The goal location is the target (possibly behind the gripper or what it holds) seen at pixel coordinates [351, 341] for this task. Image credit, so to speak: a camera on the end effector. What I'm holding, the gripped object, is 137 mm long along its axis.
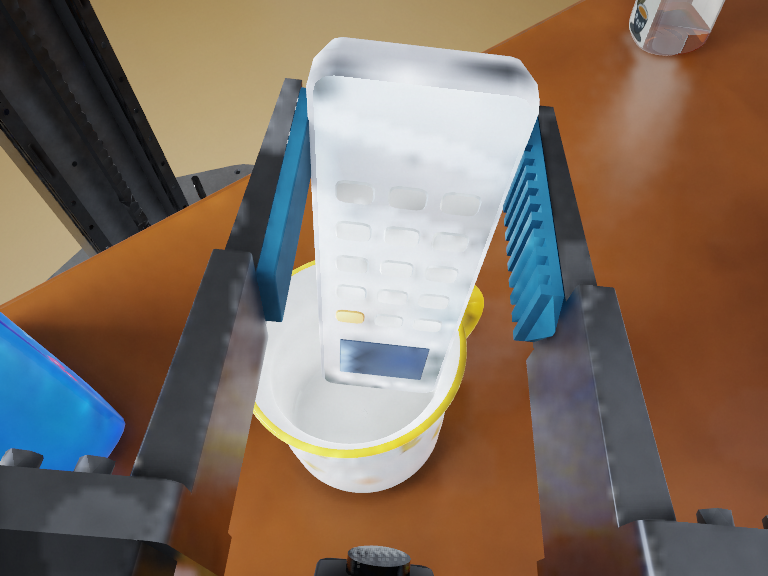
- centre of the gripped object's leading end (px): [379, 376]
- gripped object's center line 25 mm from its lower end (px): [383, 346]
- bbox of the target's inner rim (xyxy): [243, 256, 459, 447]
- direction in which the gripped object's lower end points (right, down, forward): [-0.07, 0.56, 0.82]
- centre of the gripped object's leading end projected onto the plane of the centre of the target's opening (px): [381, 393]

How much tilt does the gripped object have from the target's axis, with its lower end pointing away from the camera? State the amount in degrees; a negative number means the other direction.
1

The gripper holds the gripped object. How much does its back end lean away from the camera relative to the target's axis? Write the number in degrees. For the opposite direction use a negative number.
-1

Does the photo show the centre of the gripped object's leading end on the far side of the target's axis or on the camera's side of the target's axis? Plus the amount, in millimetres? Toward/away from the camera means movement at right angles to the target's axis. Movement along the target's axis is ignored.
26.6 mm to the camera's side

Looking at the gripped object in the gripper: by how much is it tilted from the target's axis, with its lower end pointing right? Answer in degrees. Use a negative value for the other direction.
-6

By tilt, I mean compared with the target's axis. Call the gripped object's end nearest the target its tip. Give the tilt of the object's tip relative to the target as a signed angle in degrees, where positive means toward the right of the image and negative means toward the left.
-6°
